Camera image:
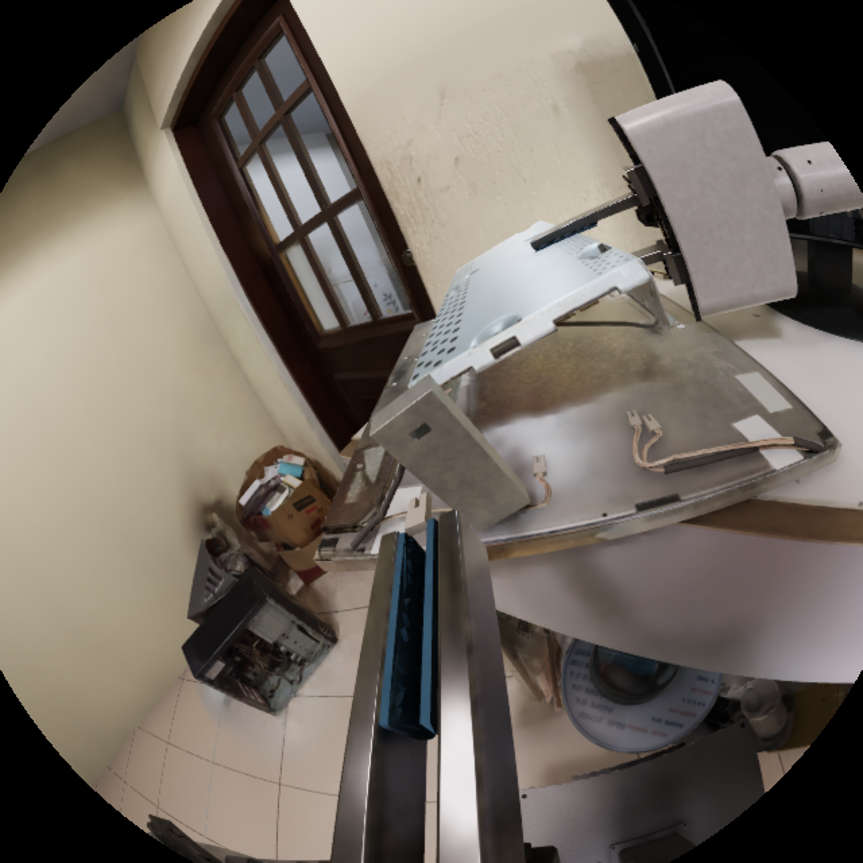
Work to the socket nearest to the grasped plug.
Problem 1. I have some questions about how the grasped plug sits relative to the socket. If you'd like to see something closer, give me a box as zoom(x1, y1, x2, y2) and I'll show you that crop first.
zoom(310, 370, 490, 550)
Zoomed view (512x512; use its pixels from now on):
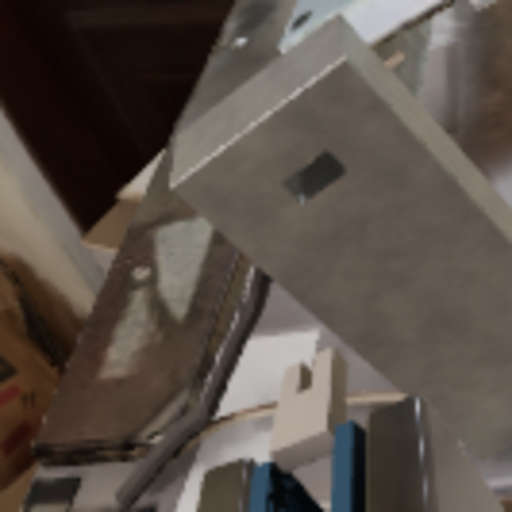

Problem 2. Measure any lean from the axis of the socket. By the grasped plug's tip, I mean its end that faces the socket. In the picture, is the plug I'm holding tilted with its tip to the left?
No

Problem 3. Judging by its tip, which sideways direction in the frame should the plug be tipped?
Left

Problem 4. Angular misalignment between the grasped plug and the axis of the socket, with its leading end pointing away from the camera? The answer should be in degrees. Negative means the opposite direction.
7.0

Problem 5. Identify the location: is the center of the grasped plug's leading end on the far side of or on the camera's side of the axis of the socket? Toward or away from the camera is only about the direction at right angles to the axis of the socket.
far side

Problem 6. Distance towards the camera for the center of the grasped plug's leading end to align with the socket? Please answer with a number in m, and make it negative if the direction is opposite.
0.005

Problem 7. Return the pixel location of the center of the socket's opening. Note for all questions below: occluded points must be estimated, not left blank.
(314, 177)

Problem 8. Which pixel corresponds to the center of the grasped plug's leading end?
(316, 367)

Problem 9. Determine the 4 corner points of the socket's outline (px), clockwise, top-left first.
(280, 183), (327, 149), (348, 171), (301, 204)

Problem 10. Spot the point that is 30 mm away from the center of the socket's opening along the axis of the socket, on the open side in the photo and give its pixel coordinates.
(325, 342)

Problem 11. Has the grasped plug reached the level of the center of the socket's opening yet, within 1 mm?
no

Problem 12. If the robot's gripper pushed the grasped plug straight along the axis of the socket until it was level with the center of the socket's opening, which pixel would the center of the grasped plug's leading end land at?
(307, 213)
